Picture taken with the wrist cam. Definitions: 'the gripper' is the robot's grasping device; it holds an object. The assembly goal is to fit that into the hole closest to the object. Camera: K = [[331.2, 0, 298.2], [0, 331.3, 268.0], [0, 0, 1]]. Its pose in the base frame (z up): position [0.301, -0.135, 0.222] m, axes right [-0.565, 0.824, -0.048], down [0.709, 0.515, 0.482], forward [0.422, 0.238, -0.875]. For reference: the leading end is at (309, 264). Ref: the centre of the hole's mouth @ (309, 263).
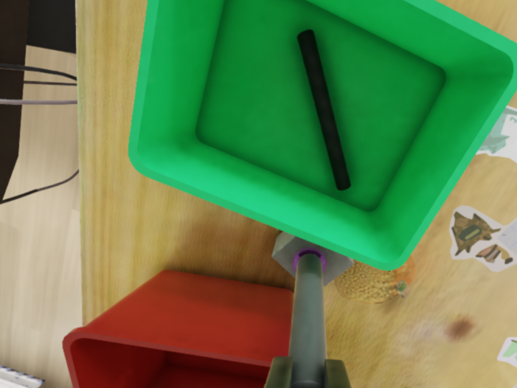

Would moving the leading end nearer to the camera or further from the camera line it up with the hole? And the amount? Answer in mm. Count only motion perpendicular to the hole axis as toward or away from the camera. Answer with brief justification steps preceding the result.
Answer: Leading end at (309, 264), hole at (309, 263)
Gap along the axis ≈ 8.2 mm
Pushed straight in, it lands at (309, 258)
Its miss has a component of 5.2 px nearer to the camera
Scale that way ≈ 1.35 px/mm
Offset = 5.2 / 1.35 = 3.9 mm
Answer: Further, 3.9 mm
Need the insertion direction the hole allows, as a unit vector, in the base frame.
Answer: [0.00, 0.00, -1.00]
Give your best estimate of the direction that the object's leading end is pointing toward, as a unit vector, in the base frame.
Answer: [0.02, 0.01, -1.00]
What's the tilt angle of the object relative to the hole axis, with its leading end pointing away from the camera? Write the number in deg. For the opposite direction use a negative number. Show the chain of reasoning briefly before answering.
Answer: Leading end at (309, 264)
50 mm back along its center line: (308, 309)
If it were straight, that would be at (307, 311)
The difference has a component of 1.9 px nearer to the camera
At about 1.63 px/mm, that's 1.9 / 1.63 = 1.2 mm
Its tail end leans asin(1.2 / 50) = 1° that way, so its leading end points further from the camera
Answer: 1
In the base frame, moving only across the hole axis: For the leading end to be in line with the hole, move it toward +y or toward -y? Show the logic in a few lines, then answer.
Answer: Move to the right ≈ -0.1 mm, along [-0.55, 0.84, 0.00]
Move further from the camera ≈ 3.8 mm, along [0.84, 0.55, 0.00]
y: -0.1 × 0.84 + 3.8 × 0.55 = 2.0 mm
Answer: +y
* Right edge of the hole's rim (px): (324, 263)
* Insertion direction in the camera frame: [0.05, -0.48, 0.87]
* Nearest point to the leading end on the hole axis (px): (309, 269)
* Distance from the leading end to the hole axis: 3.8 mm
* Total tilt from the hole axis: 1°
